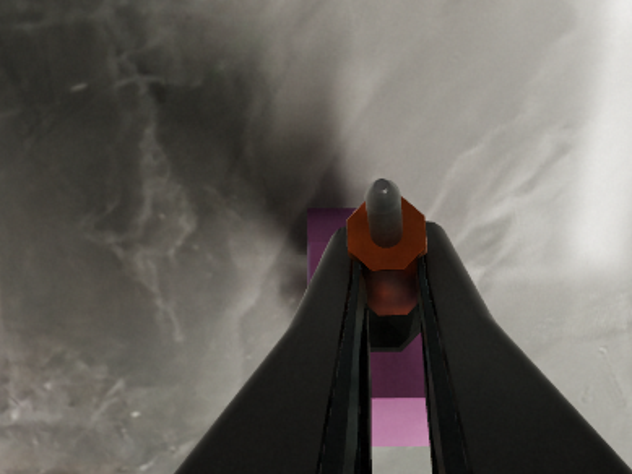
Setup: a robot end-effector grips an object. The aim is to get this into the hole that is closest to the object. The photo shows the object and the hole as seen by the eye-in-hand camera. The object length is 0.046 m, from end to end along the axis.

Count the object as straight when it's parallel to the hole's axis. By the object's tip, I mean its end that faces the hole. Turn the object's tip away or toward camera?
toward
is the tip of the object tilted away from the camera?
yes
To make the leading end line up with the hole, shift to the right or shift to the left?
left
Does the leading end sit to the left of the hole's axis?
no
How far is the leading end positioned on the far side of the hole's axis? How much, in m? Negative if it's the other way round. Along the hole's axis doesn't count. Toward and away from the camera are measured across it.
-0.0024
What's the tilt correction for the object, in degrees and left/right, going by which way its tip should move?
5° left
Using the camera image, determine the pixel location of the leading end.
[391, 281]
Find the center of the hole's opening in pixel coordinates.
[382, 312]
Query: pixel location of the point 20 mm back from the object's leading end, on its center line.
[387, 245]
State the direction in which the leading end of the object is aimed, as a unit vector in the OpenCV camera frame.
[0.06, 0.41, 0.91]
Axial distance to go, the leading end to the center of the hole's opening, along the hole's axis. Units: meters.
0.0202 m
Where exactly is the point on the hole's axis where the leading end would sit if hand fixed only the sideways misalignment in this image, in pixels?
[390, 268]
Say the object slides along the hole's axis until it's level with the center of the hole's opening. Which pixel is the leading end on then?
[383, 324]
